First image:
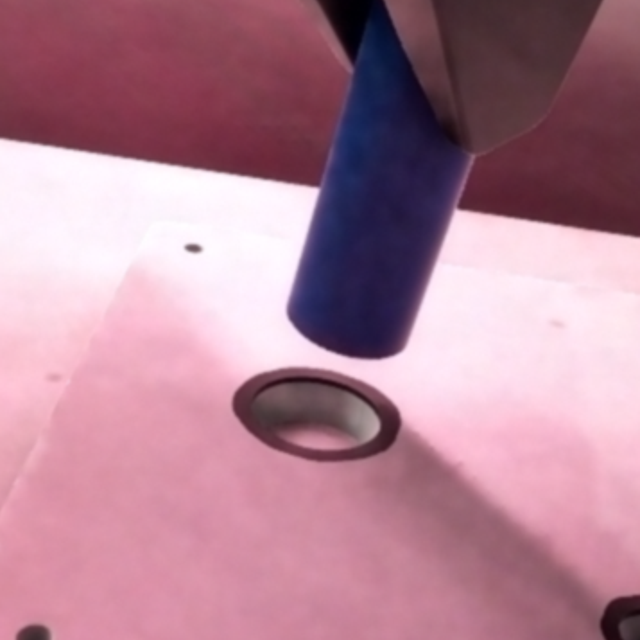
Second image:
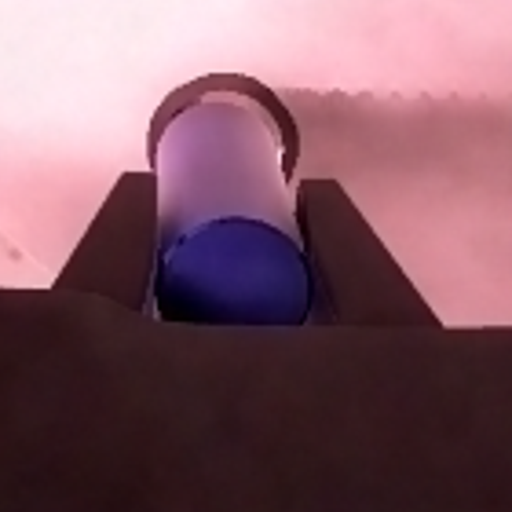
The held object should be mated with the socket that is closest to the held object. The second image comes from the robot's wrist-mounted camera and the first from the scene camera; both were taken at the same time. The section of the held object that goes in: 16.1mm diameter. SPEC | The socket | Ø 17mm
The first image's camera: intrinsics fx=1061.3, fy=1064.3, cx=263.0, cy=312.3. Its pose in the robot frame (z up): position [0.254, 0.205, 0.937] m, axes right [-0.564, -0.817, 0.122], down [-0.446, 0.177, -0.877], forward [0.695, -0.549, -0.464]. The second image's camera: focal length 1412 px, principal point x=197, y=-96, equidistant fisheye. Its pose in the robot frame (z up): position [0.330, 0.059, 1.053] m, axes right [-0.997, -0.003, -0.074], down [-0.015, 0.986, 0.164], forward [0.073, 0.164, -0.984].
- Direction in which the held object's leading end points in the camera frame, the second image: [-0.02, -0.09, 1.00]
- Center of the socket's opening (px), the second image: x=222, y=147
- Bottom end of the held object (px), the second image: x=216, y=158
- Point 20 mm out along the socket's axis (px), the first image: x=340, y=273
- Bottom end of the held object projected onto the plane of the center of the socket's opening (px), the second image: x=221, y=130
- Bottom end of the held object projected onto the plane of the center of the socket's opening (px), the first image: x=331, y=406
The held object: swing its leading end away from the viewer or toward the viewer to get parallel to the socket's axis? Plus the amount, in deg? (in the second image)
Toward, 5°
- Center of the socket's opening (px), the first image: x=316, y=411
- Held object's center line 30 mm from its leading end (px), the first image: x=418, y=103
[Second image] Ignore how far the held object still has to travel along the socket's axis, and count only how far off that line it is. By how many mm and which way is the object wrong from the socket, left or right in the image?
1 mm left
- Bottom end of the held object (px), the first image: x=346, y=325
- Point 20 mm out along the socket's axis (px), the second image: x=213, y=198
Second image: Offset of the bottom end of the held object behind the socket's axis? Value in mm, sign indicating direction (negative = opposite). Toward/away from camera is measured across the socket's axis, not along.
-3
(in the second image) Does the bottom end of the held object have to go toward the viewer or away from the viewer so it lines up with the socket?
Away
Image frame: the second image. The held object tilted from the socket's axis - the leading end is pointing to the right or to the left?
Left
